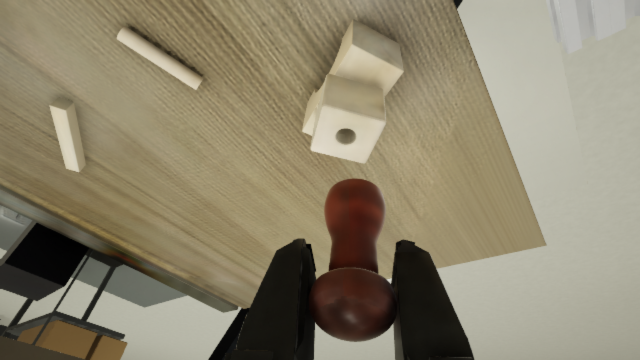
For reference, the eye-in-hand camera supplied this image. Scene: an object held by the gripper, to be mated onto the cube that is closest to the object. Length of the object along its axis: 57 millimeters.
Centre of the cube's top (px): x=345, y=137
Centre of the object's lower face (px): x=355, y=198
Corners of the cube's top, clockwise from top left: x=322, y=105, x=387, y=122, x=365, y=165, x=308, y=151
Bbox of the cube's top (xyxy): [308, 105, 387, 165]
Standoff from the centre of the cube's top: 33.1 mm
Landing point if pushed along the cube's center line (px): x=356, y=146
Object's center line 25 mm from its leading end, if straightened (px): x=354, y=251
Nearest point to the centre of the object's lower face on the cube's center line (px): x=343, y=190
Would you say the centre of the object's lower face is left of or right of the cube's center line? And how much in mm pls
5.1 mm right
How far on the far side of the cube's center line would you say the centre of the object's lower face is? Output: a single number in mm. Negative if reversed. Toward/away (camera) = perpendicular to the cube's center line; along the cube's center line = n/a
5.3
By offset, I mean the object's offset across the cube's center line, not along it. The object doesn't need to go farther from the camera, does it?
No, it doesn't.
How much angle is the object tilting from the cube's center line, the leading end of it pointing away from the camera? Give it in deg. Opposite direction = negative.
6
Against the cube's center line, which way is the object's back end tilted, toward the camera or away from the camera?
Toward
